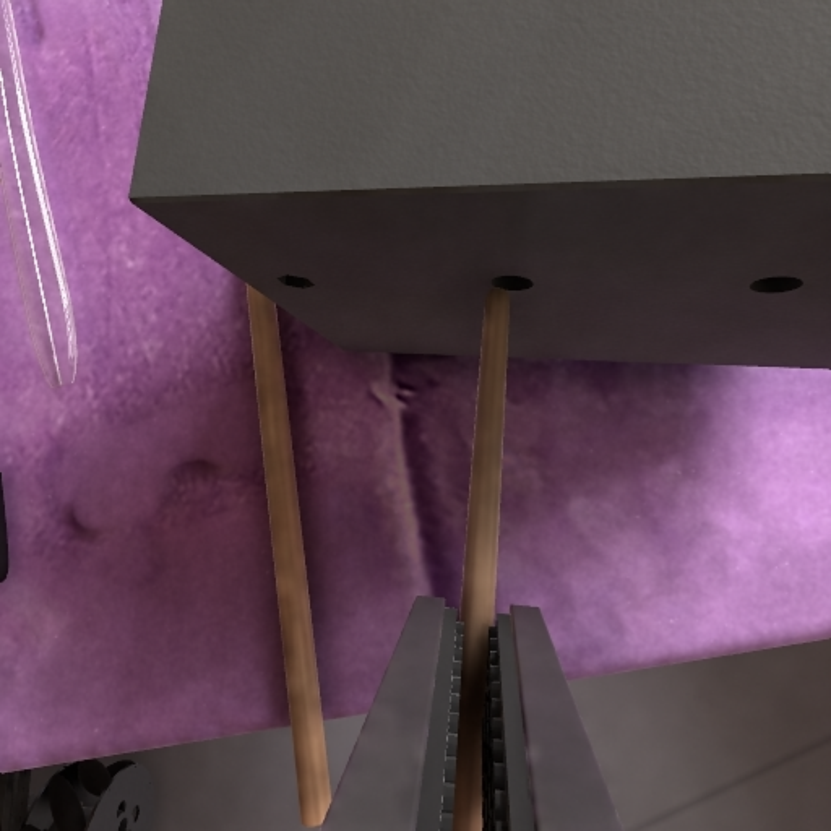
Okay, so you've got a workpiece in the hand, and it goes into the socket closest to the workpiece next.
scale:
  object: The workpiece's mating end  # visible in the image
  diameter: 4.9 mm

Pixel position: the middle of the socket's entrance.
[511, 283]
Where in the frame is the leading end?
[498, 289]
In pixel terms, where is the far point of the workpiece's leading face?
[497, 293]
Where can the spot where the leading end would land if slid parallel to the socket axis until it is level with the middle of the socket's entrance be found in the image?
[499, 278]
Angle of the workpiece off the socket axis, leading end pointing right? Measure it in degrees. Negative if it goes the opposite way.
-1
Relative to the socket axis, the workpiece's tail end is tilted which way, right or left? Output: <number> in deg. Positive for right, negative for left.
+1
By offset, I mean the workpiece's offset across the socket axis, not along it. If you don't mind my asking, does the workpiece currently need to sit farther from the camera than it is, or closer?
farther
